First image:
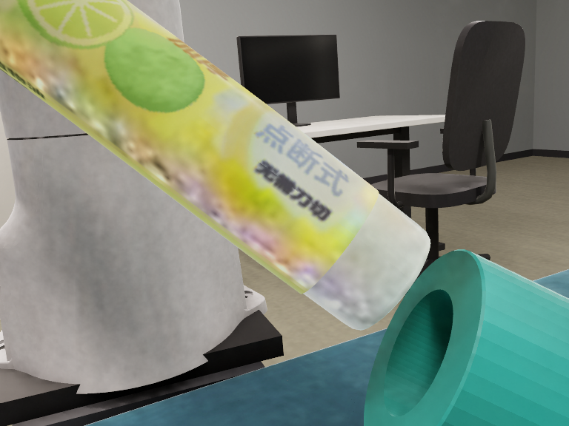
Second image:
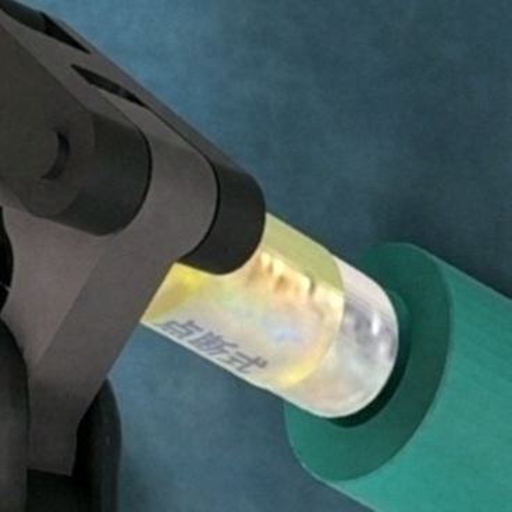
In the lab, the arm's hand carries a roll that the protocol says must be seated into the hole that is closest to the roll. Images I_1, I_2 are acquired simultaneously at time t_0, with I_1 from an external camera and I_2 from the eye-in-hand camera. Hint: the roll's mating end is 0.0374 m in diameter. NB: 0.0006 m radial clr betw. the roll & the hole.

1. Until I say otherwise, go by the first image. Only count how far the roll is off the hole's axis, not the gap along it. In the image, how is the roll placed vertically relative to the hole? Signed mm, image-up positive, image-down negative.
+15.1 mm

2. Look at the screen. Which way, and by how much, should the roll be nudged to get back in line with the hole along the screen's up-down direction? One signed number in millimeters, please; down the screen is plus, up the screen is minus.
+15.1 mm

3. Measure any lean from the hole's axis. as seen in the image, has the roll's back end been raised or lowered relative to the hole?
it's been raised.

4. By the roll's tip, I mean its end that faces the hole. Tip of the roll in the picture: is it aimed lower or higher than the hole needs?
lower

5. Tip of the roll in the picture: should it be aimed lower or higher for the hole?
higher
